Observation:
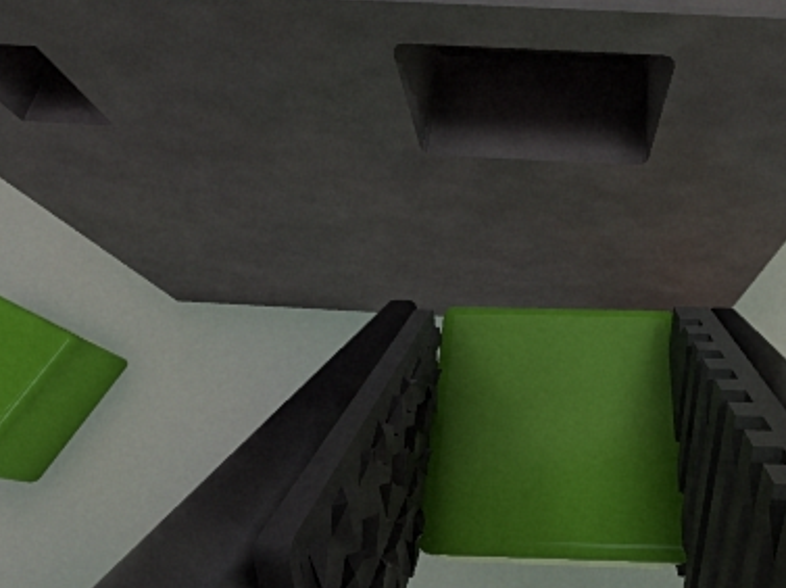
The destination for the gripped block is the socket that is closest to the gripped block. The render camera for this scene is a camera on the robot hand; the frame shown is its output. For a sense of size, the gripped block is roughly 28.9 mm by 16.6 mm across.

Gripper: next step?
Tilt the gripped block's rear end 4 degrees away from the camera, pivoting on its leading end. Move the gripped block 5 mm left and 19 mm towards the camera. Then push it straight in.
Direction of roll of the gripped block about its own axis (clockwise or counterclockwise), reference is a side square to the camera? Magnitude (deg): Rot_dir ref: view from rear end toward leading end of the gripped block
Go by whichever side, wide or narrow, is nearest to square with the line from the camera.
0 degrees
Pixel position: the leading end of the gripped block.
(558,333)
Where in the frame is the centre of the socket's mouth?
(533,111)
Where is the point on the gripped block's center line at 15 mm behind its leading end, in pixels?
(556,442)
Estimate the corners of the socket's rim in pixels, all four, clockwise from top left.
(390,42), (678,55), (646,165), (422,154)
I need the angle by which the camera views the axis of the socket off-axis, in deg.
47 degrees
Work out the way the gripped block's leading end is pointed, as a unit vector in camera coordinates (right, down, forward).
[0.03, -0.91, 0.42]
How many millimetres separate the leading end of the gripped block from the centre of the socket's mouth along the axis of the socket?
20 mm
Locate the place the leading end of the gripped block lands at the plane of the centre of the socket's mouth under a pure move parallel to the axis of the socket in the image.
(565,208)
